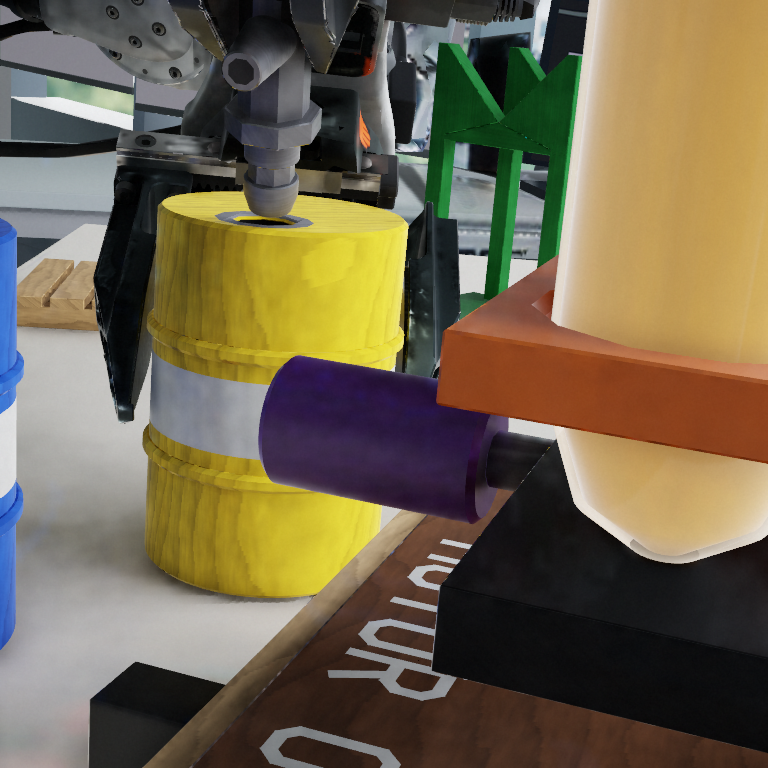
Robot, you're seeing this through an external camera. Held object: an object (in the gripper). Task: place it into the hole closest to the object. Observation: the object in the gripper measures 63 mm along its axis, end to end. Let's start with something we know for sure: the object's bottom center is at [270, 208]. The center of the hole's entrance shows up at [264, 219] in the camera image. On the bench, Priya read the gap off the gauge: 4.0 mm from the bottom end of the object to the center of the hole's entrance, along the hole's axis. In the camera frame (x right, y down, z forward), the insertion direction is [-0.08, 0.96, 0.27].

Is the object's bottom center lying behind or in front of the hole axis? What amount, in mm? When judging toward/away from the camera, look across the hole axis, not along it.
in front, 8.4 mm
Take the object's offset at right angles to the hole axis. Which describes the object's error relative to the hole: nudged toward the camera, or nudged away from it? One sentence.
It's nudged toward the camera.
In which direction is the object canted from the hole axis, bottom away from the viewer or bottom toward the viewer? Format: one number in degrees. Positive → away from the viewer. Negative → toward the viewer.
20.5
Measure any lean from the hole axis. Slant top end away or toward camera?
away
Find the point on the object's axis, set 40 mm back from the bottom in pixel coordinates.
[276, 34]
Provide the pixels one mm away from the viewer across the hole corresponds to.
0.7
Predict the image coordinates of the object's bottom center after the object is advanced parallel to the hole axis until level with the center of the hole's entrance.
[269, 226]
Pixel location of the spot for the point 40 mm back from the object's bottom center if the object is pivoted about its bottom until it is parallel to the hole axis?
[280, 21]
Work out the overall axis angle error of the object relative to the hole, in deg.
20.5 degrees
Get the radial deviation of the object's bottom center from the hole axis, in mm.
8.5 mm
